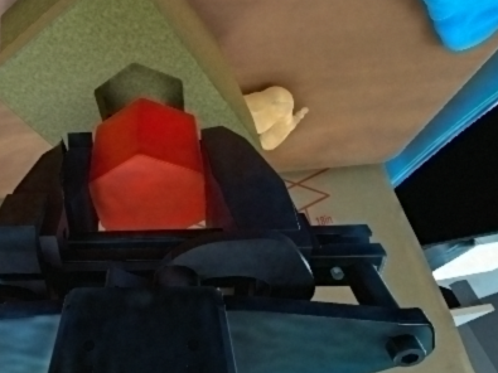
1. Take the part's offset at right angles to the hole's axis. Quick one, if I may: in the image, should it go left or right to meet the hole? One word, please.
left
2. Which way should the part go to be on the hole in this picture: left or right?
left
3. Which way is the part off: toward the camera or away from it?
Toward the camera, 1.9 mm.
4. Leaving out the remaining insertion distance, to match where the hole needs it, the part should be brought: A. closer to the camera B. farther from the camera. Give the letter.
B
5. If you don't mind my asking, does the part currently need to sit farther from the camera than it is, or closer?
farther
